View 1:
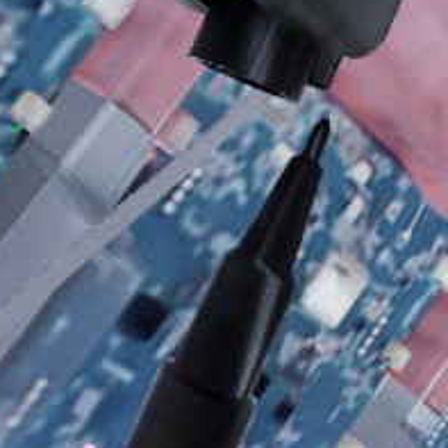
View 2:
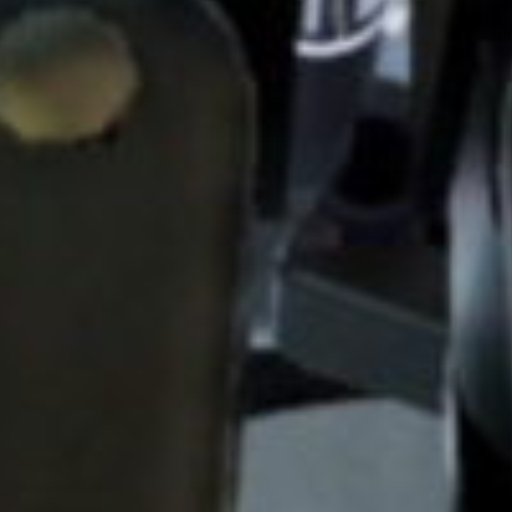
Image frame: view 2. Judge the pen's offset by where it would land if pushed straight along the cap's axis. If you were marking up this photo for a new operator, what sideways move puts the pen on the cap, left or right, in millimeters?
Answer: Right, 5.8 mm
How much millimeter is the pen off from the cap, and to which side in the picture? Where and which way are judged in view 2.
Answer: 5.8 mm to the left
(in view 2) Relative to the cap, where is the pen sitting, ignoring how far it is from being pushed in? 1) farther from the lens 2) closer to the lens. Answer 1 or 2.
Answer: 2
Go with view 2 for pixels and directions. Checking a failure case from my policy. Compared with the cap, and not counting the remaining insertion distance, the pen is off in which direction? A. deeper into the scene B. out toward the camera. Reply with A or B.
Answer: B
